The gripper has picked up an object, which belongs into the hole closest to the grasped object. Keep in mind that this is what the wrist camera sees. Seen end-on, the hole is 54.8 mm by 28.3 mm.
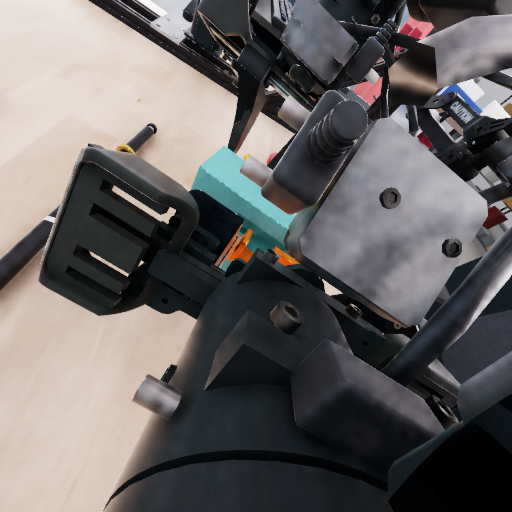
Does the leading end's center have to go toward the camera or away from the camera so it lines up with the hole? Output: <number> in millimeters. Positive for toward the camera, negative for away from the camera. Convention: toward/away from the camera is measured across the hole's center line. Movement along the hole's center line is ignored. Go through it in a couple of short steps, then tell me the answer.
Leading end at (268, 253), hole at (257, 242)
Gap along the axis ≈ 3.0 mm
Pushed straight in, it lands at (269, 251)
Its miss has a component of 3.5 px away from the camera
Scale that way ≈ 0.85 px/mm
Offset = 3.5 / 0.85 = 4.1 mm
Answer: +4.1

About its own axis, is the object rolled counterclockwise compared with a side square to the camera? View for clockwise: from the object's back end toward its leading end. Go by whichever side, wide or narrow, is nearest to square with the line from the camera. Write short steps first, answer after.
Across its leading end, its midline runs from (242, 236) to (292, 270)
Square to the camera, that would run from (239, 241) to (296, 265)
So it's rolled about 16° clockwise
Answer: No

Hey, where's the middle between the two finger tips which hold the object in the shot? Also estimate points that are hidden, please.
(266, 257)

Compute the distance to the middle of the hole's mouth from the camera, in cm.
18.9 cm

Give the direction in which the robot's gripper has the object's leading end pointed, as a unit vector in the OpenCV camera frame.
[0.32, -0.67, 0.67]
